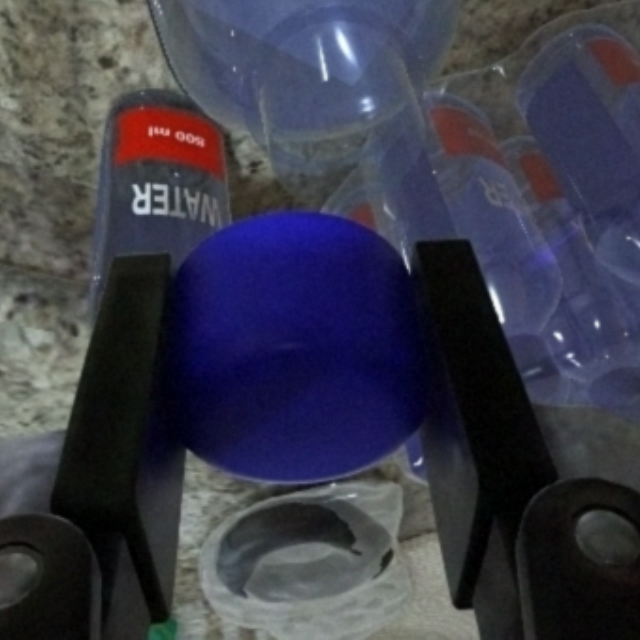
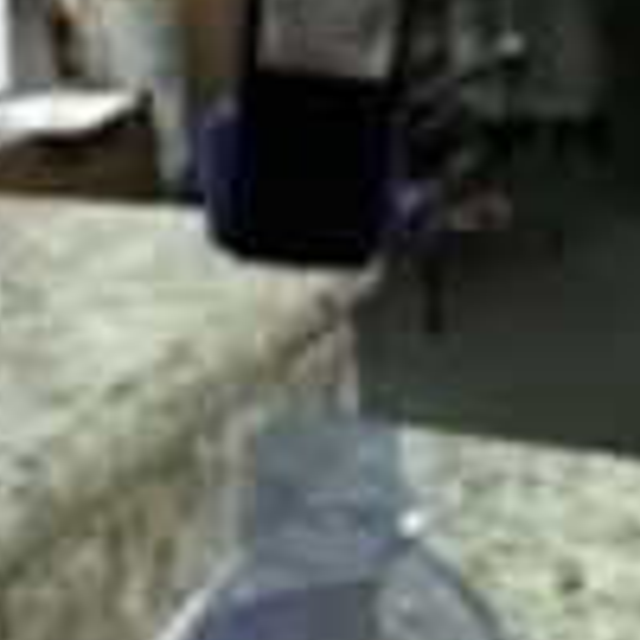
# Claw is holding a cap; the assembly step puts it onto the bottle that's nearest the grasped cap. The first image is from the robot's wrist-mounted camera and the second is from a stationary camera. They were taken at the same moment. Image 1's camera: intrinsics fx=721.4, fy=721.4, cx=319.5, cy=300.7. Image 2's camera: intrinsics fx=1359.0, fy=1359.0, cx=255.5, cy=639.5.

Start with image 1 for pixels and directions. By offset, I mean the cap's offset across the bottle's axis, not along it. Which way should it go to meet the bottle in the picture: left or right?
Right

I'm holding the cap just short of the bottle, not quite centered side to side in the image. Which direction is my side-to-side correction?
Rightward.

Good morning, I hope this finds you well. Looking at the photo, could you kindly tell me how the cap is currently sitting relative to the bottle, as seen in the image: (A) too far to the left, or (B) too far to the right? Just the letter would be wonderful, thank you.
A

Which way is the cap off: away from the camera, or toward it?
toward

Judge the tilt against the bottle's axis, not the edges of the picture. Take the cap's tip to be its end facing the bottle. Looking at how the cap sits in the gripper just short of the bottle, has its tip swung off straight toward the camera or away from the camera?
Its tip has swung 3° away from the camera.

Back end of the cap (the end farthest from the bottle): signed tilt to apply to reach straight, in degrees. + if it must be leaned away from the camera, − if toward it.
3°

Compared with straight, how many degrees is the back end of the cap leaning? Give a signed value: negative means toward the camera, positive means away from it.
-3°

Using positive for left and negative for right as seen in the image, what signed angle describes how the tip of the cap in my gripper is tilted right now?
-4°

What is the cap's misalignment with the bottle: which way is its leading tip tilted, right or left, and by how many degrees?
Right, 4 degrees
